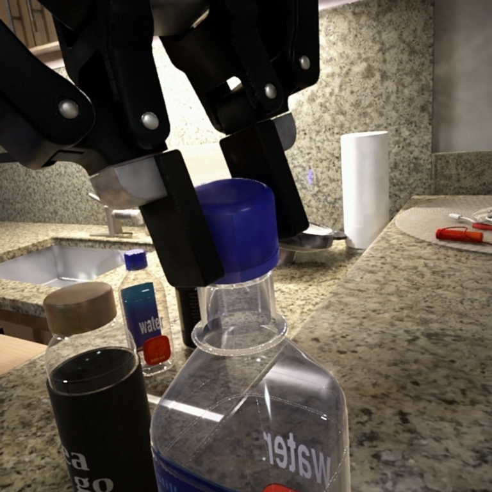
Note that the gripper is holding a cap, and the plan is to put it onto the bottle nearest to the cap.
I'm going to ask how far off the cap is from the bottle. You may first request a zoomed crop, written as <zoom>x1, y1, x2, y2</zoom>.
<zoom>130, 140, 300, 310</zoom>
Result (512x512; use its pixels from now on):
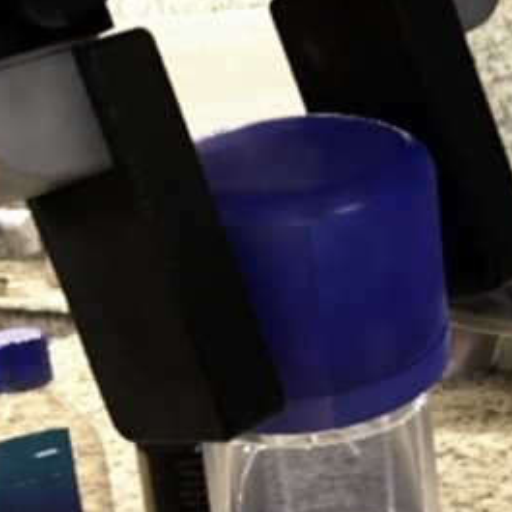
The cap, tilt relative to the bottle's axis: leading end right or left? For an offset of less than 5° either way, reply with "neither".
neither
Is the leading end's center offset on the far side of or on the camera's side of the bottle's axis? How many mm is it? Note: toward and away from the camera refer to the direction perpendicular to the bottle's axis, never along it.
0.3 mm to the camera's side
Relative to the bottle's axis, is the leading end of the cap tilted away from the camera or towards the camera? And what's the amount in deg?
10° away
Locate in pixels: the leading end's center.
(308, 361)
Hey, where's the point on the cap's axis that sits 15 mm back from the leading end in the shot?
(292, 232)
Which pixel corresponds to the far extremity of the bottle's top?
(310, 371)
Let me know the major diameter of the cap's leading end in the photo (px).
287
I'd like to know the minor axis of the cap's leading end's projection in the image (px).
134
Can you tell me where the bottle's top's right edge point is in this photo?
(430, 394)
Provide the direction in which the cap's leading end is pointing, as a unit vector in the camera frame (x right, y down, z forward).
[0.10, 0.89, 0.44]
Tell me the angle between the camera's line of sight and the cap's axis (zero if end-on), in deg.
62
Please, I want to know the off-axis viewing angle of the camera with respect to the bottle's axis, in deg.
71
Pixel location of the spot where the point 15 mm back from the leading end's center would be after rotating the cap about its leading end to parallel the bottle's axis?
(292, 224)
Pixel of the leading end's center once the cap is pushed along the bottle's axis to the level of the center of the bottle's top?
(313, 408)
